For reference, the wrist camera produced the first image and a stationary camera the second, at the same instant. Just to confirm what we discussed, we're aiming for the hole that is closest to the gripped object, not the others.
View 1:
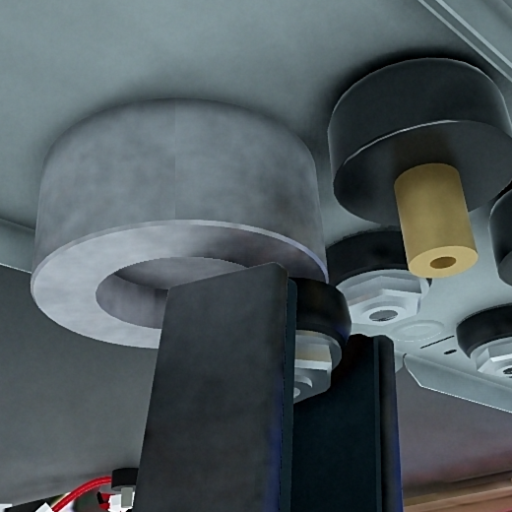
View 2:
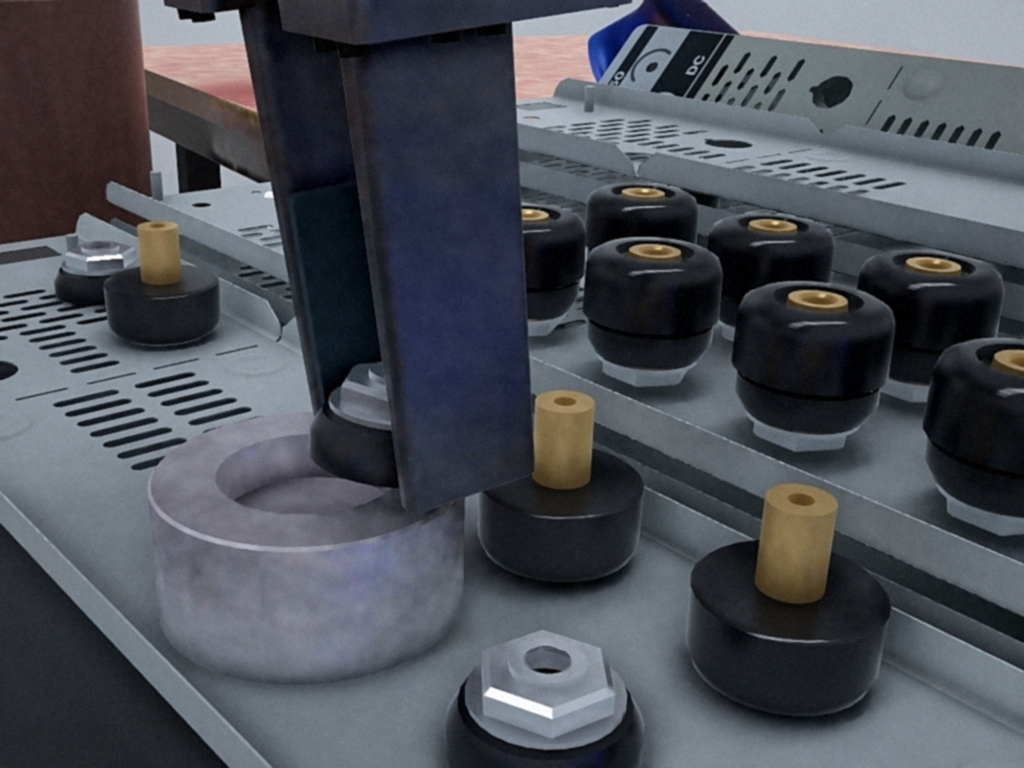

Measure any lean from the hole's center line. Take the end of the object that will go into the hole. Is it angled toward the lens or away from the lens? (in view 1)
Away from the lens

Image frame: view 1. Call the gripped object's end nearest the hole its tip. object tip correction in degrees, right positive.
3.8

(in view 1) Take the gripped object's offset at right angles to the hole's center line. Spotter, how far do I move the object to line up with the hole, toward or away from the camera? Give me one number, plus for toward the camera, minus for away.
+1 mm

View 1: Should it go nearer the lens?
Yes

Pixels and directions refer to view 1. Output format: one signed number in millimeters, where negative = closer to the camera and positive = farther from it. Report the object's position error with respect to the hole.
1

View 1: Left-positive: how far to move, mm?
16 mm

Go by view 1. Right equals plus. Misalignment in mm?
16 mm

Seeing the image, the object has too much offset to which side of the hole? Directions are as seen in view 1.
The right
